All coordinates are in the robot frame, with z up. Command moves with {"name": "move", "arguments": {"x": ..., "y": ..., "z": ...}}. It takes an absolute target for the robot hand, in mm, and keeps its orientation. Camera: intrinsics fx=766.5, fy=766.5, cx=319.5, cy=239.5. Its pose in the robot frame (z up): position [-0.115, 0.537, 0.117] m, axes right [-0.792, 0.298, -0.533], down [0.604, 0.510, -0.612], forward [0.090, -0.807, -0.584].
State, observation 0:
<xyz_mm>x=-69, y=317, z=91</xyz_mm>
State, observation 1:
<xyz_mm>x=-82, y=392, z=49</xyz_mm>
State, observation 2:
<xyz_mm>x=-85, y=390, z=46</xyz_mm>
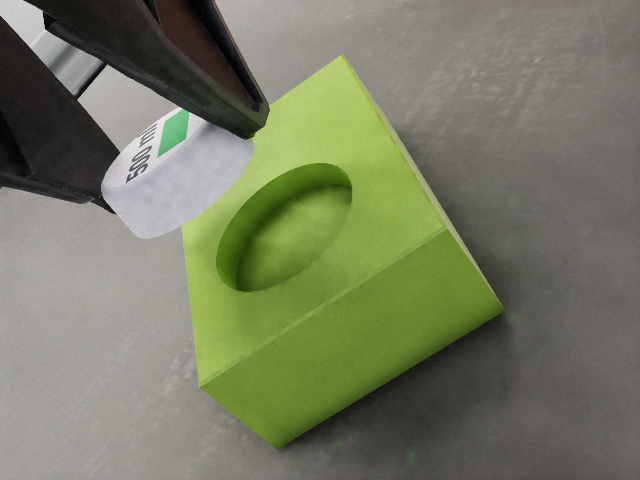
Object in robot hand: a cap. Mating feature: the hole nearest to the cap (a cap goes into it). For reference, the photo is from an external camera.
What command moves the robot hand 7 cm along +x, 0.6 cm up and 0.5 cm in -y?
{"name": "move", "arguments": {"x": -15, "y": 385, "z": 52}}
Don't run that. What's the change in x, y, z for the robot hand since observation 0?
x=-16, y=73, z=-45
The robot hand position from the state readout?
x=-85, y=390, z=46
